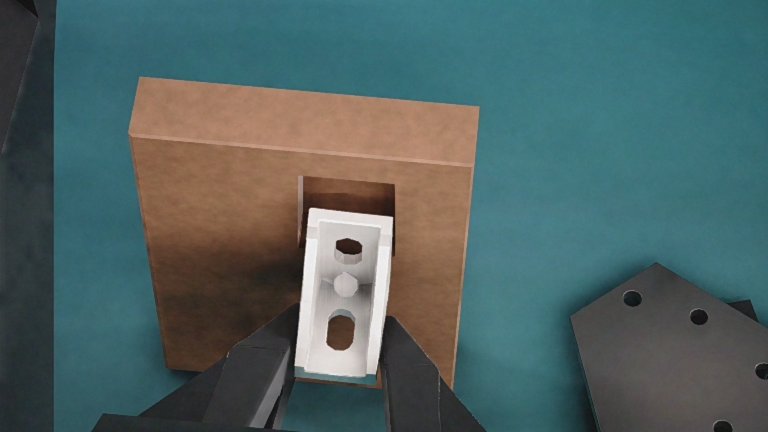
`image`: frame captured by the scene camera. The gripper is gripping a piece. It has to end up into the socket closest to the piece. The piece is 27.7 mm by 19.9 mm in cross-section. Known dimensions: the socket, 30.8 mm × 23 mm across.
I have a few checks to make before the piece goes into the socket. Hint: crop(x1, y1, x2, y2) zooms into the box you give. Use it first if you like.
crop(200, 110, 520, 430)
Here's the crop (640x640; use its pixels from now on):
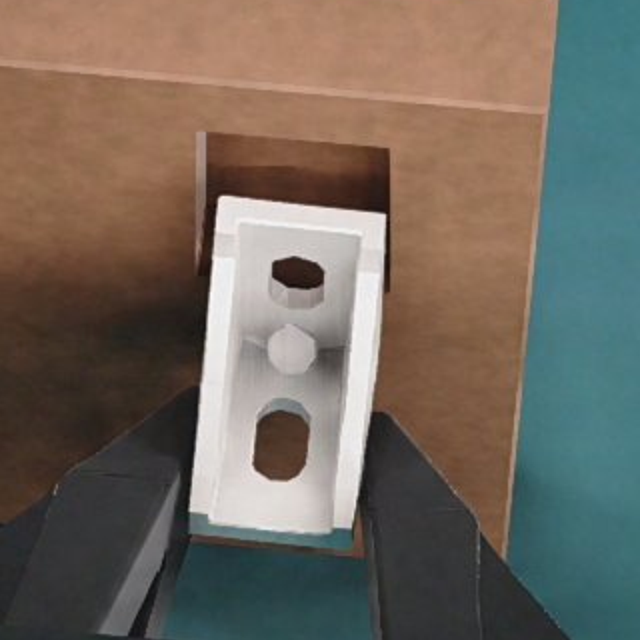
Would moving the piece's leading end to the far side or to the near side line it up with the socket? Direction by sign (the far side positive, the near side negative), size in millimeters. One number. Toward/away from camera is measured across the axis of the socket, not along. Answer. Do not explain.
-2.6
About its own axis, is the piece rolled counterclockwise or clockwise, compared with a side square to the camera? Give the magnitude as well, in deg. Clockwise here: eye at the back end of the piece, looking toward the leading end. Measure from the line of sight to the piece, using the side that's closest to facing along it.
counterclockwise, 2 degrees
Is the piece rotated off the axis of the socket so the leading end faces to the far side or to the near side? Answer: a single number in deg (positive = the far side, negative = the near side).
1
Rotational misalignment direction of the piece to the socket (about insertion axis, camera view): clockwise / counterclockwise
clockwise
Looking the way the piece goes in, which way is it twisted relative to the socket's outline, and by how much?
Clockwise, 2°
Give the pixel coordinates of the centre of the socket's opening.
[292, 214]
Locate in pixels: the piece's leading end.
[298, 271]
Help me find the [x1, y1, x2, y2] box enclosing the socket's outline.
[190, 130, 395, 293]
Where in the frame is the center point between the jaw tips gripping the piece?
[287, 434]
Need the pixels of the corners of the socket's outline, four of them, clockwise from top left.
[190, 130], [395, 148], [389, 293], [196, 275]
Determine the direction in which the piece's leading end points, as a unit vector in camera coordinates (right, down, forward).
[0.10, -0.83, 0.56]
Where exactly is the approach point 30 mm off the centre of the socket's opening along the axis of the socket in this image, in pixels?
[263, 441]
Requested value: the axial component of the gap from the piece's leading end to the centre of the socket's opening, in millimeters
6.0 mm
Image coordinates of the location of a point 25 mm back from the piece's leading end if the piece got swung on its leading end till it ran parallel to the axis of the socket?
[274, 462]
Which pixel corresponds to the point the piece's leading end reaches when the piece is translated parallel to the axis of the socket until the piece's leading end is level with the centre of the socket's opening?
[303, 227]
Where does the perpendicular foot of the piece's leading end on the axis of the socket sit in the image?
[287, 258]
